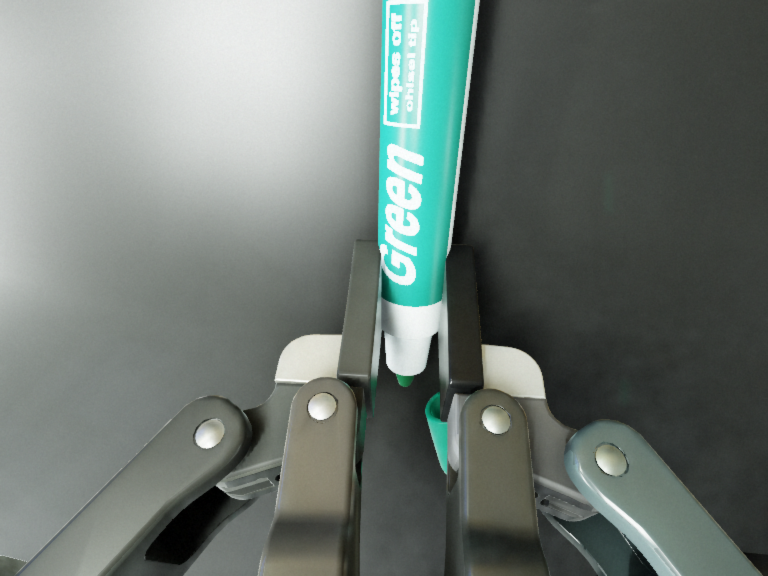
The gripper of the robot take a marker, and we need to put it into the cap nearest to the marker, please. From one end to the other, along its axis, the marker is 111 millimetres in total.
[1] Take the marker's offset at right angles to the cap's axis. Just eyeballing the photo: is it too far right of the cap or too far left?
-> It's too far left.
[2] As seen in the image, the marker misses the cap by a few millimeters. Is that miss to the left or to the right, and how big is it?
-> To the left, 10.0 mm
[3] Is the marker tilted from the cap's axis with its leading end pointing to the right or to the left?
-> left
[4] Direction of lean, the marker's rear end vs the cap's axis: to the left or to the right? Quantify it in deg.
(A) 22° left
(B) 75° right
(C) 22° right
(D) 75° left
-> C
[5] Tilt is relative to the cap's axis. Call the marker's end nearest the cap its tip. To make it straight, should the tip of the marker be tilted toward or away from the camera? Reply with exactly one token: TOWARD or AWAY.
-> TOWARD
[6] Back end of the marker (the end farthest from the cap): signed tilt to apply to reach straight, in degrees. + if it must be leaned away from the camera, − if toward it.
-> 9°
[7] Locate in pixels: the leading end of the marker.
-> [404, 383]
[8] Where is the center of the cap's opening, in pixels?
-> [450, 403]
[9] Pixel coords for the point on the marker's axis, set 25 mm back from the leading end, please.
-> [409, 308]
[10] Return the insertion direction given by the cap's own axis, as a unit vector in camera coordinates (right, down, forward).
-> [0.37, 0.86, 0.36]
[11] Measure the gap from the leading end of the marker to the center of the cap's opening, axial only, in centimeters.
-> 1.29
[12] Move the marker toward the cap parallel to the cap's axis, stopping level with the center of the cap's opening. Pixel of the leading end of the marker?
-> [419, 417]
